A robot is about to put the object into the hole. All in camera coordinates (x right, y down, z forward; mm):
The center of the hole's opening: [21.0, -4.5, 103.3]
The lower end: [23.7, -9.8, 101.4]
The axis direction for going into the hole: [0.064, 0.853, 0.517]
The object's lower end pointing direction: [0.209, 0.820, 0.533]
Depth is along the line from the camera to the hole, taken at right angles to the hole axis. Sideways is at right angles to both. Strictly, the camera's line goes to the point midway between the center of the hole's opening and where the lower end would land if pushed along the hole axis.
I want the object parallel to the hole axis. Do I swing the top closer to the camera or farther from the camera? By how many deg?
3.5° farther
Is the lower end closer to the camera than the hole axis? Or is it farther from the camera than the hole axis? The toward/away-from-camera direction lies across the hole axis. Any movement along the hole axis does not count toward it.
Farther
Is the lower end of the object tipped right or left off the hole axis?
Right
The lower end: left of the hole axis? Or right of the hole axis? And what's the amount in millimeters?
2.7 mm right
